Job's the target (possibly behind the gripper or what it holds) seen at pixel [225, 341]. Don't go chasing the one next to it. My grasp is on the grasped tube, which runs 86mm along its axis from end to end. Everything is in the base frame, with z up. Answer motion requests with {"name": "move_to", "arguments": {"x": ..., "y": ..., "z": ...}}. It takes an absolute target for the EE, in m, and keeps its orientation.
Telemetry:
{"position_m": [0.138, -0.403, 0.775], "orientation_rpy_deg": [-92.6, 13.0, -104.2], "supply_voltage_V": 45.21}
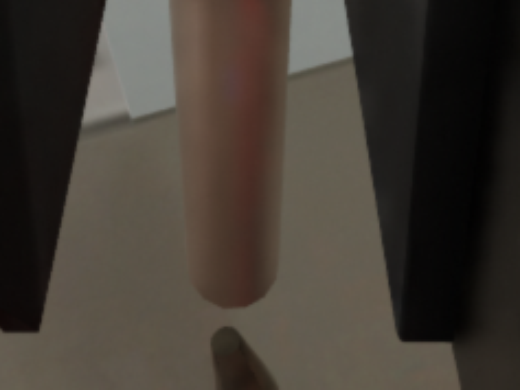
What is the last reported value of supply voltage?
45.21 V
